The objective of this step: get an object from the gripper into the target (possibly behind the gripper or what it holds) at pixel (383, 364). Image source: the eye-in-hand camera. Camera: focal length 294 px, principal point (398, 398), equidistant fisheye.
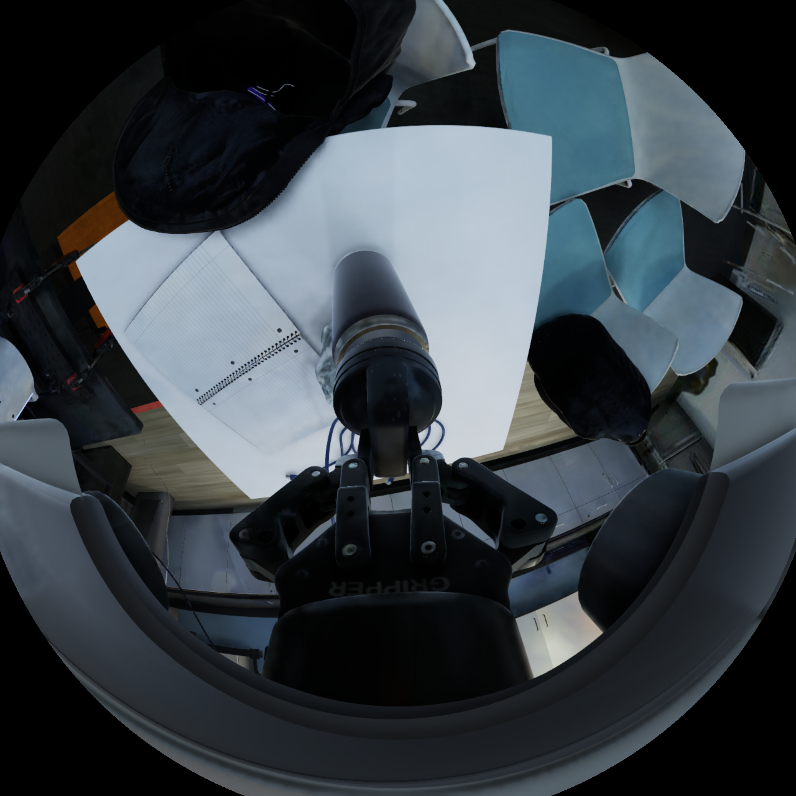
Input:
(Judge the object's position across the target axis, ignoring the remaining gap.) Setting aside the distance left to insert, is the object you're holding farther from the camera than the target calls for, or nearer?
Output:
Nearer
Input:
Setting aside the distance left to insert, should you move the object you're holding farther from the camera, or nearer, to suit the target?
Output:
Farther
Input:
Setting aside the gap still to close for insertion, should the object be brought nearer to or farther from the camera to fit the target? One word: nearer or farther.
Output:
farther
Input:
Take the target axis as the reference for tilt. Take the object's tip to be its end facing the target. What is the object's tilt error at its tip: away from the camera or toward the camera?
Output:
The tip is off by 1.8° away from the camera.
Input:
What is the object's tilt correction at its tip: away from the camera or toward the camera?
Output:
The tip needs 1.8° toward the camera.
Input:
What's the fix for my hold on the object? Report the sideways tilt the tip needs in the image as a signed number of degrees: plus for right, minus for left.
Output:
-7.1°
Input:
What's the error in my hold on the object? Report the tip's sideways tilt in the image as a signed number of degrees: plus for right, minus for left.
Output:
7.1°
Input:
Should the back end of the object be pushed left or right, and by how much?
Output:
Right, 7.1°
